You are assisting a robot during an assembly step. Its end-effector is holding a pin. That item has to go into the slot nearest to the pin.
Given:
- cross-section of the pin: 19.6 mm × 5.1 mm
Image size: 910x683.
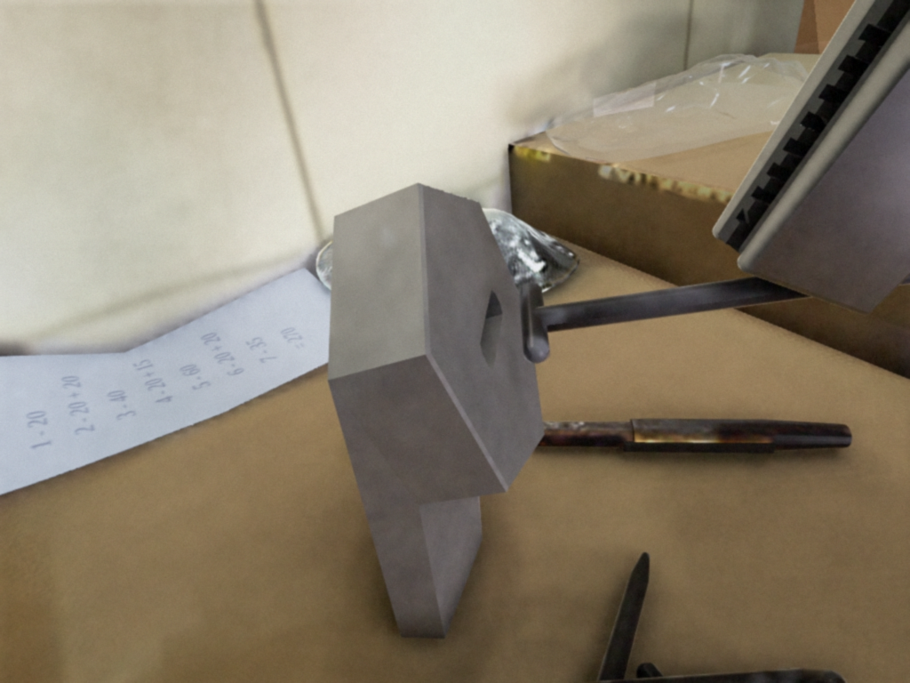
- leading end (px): (521, 323)
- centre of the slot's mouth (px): (492, 327)
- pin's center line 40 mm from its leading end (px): (746, 291)
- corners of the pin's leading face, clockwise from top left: (517, 281), (520, 298), (525, 368), (522, 352)
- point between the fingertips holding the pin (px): (788, 268)
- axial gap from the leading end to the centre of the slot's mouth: 6.9 mm
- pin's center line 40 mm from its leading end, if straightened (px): (753, 260)
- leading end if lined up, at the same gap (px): (524, 318)
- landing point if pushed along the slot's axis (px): (487, 331)
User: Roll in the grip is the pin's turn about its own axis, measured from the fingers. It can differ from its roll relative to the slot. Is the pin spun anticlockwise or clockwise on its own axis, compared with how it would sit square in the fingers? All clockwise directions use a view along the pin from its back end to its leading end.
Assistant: anticlockwise
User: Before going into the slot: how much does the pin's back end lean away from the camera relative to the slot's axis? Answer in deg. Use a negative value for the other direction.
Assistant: +12
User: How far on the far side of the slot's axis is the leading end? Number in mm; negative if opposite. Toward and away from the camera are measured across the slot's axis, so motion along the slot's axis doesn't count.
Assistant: -3.4
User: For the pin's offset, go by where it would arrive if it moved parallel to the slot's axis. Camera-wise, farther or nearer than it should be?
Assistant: Nearer
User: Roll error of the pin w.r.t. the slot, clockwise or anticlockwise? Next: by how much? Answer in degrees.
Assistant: anticlockwise, 9 degrees
